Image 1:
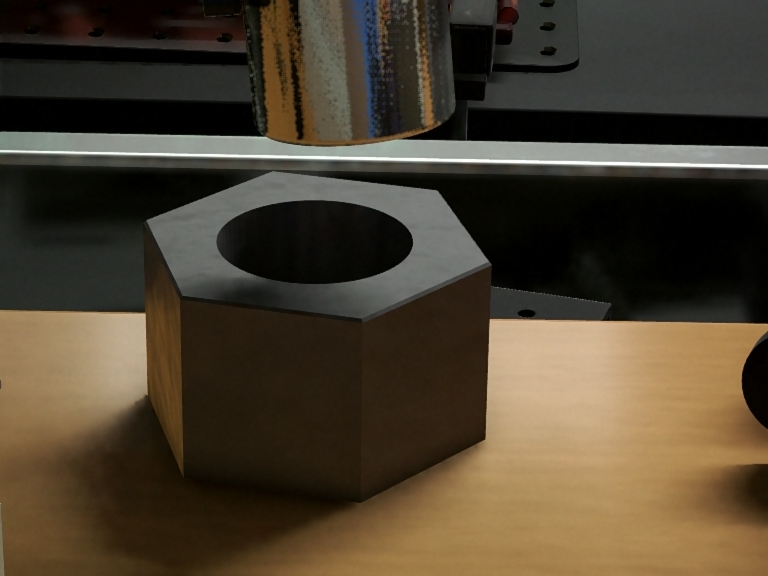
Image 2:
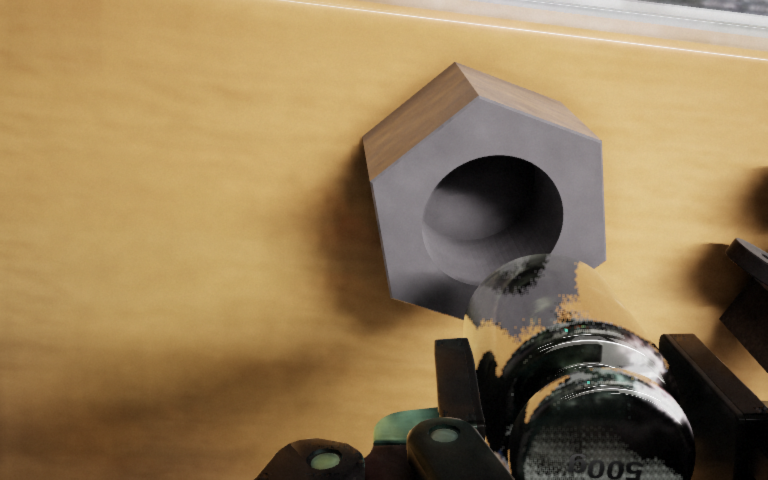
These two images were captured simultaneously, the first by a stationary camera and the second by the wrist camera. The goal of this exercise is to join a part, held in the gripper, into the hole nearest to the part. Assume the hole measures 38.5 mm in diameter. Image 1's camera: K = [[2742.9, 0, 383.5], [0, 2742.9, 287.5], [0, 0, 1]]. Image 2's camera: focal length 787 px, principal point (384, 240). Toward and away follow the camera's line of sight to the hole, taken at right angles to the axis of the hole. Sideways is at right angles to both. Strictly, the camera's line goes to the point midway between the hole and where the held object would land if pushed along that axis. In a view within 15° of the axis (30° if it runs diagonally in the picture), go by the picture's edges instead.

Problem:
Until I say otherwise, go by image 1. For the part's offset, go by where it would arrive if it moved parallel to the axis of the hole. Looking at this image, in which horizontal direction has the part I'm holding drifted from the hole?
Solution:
To the right.
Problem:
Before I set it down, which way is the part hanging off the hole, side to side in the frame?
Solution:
Right
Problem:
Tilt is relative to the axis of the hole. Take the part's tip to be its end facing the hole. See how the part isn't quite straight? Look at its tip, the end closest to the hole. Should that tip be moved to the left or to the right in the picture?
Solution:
Left
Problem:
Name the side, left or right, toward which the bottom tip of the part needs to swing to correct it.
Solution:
left
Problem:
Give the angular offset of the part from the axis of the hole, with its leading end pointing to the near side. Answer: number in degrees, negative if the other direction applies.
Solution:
8
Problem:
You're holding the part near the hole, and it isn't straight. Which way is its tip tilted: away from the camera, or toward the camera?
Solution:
toward
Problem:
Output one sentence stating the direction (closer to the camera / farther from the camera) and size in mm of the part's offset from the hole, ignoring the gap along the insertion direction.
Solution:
The part is 13.0 mm closer to the camera.
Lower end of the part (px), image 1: (355, 120)
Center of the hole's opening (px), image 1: (314, 240)
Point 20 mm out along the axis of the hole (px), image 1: (315, 146)
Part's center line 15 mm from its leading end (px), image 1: (348, 42)
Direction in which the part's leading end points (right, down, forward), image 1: [0.08, 0.94, 0.32]
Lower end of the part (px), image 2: (540, 326)
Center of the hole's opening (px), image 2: (492, 223)
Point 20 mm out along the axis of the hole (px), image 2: (509, 256)
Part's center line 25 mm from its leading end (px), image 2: (562, 373)
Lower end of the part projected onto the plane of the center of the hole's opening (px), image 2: (511, 267)
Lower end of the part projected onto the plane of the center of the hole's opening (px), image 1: (353, 269)
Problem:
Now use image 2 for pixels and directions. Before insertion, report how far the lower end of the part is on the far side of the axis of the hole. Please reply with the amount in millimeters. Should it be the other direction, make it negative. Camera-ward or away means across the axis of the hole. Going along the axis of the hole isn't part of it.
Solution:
15.0
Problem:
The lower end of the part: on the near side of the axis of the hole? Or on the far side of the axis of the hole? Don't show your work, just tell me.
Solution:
Far side
